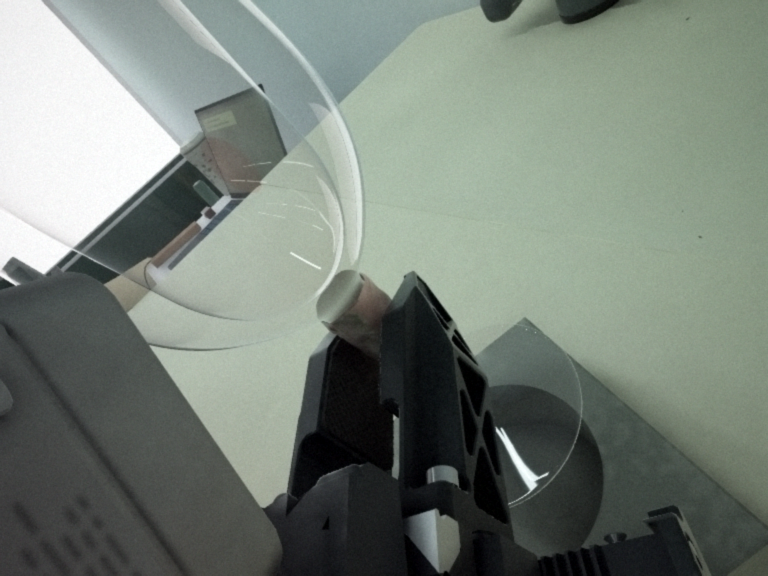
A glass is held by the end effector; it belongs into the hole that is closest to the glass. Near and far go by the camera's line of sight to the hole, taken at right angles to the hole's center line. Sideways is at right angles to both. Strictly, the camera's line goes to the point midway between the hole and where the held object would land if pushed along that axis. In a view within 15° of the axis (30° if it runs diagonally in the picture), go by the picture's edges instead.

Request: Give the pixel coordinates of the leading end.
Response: (485, 409)

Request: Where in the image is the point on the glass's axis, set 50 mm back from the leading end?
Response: (401, 344)

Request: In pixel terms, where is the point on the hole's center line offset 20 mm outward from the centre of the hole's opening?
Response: (472, 448)

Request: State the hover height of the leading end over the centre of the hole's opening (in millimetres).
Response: 17.6 mm

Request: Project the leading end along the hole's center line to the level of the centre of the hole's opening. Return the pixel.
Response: (504, 432)

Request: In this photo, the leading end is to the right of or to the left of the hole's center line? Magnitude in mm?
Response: Right, 12.1 mm

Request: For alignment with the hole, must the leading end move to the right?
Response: No

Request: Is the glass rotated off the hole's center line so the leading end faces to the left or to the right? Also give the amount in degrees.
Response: Right, 8°

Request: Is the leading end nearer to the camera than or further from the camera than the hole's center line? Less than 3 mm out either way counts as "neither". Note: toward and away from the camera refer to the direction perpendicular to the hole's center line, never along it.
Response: Further

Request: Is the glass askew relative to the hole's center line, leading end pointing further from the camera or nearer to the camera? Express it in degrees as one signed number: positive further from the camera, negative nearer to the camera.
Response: 1

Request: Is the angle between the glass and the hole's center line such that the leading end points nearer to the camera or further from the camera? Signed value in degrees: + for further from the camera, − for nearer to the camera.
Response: 1
